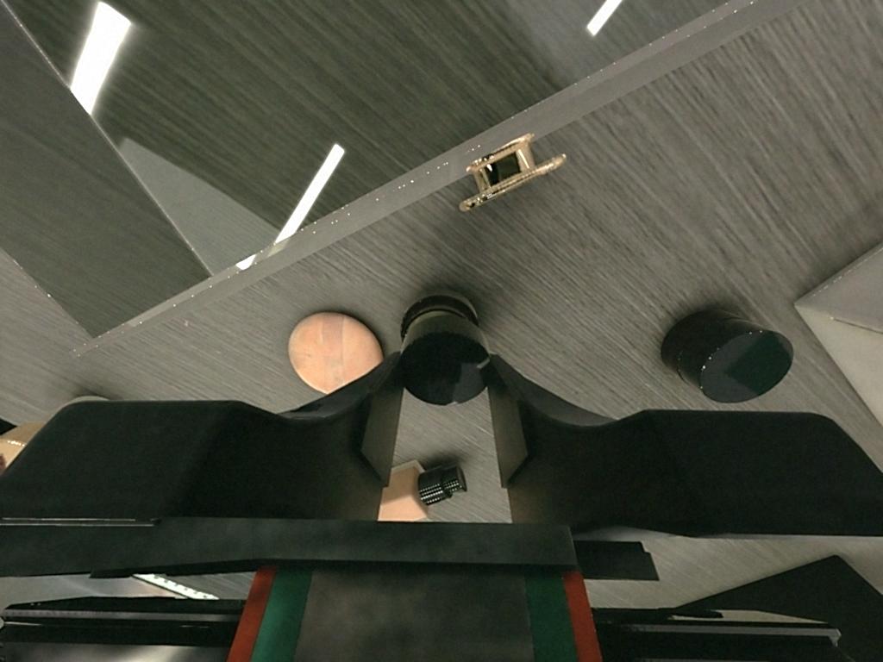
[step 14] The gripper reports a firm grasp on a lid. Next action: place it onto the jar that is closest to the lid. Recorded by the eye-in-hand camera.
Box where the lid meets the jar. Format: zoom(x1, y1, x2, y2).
zoom(370, 260, 510, 400)
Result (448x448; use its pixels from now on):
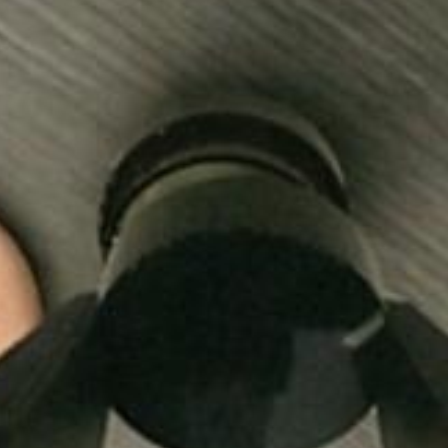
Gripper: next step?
Tilt the lid's back end 7 deg to the near side, pivoting on its leading end. Shift the lid 3 mm left and 3 mm to the near side. Then guide it straight on.
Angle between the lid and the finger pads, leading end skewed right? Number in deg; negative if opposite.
0
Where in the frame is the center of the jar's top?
x=222, y=268
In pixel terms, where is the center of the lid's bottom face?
x=241, y=297
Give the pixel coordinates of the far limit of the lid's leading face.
x=234, y=402
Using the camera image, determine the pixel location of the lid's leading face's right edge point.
x=379, y=303
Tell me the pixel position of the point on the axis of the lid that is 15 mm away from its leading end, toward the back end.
x=240, y=356
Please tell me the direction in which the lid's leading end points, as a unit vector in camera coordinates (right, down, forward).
[0.02, -0.52, 0.86]
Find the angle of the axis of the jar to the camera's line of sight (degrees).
26 deg
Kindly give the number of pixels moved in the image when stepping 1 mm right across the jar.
6.0
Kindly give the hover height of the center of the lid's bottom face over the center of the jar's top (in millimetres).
5 mm
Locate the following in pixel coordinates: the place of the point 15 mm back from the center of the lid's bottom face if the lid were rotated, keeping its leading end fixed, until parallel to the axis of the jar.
x=239, y=345
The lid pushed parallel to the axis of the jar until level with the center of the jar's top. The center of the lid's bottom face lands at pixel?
x=241, y=284
